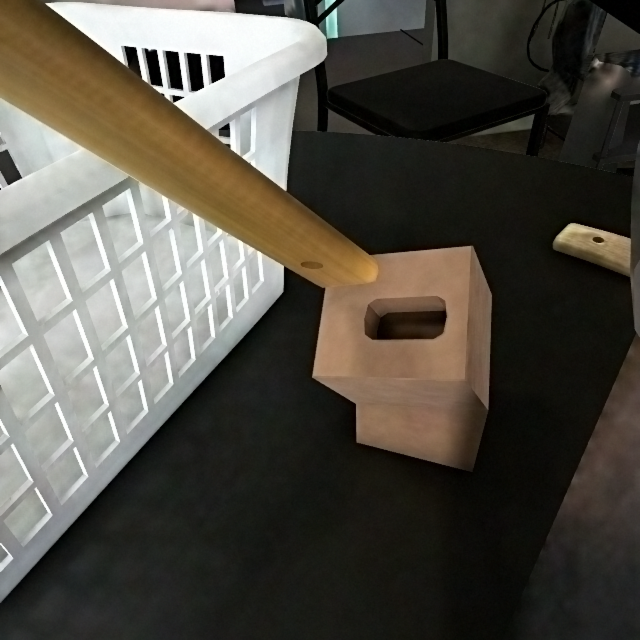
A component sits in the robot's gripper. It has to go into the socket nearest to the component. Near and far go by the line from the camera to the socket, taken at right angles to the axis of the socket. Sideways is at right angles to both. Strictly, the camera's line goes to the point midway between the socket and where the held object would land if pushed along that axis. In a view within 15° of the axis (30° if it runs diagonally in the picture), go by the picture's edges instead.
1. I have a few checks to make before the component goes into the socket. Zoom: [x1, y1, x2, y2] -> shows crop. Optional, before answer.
[150, 60, 510, 420]
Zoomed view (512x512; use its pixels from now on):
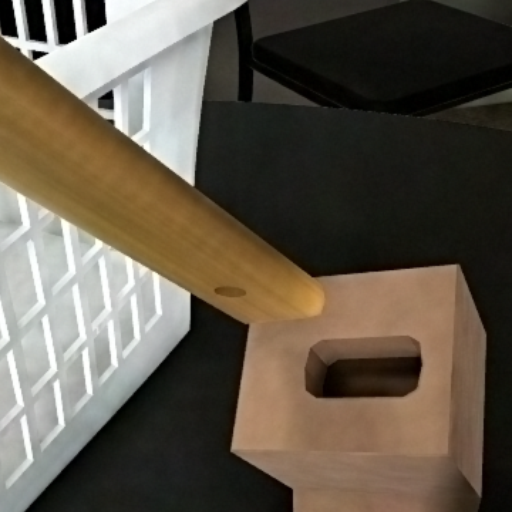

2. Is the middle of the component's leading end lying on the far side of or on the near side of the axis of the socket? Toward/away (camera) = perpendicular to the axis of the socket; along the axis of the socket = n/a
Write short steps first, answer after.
Leading end at (283, 306), socket at (361, 367)
Gap along the axis ≈ 12.9 mm
Pushed straight in, it lands at (307, 332)
Its miss has a component of 60.9 px to the far side
Scale that way ≈ 4.2 px/mm
Offset = 60.9 / 4.2 = 14.5 mm
Final answer: Far side

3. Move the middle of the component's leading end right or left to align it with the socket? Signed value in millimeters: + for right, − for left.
3.9

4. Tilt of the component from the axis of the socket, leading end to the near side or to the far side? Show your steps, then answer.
If it were straight, the component would be seen about 35° from end-on
It's seen about 33° from end-on
Its rear end leans 35 - 33 = 2° to the near side, so its leading end points to the far side
Final answer: Far side

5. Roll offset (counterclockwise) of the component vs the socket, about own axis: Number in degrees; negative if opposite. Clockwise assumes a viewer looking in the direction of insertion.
0

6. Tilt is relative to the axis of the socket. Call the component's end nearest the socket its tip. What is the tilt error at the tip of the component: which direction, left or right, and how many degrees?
Right, 8°

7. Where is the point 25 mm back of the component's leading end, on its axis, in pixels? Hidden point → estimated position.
(216, 260)

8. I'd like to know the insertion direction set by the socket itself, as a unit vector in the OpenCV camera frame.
[0.43, 0.36, 0.83]

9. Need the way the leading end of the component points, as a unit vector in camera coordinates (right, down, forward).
[0.50, 0.24, 0.83]

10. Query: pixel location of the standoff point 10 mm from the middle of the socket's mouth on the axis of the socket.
(345, 347)

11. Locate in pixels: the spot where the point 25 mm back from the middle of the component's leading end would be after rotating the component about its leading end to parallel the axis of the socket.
(227, 242)
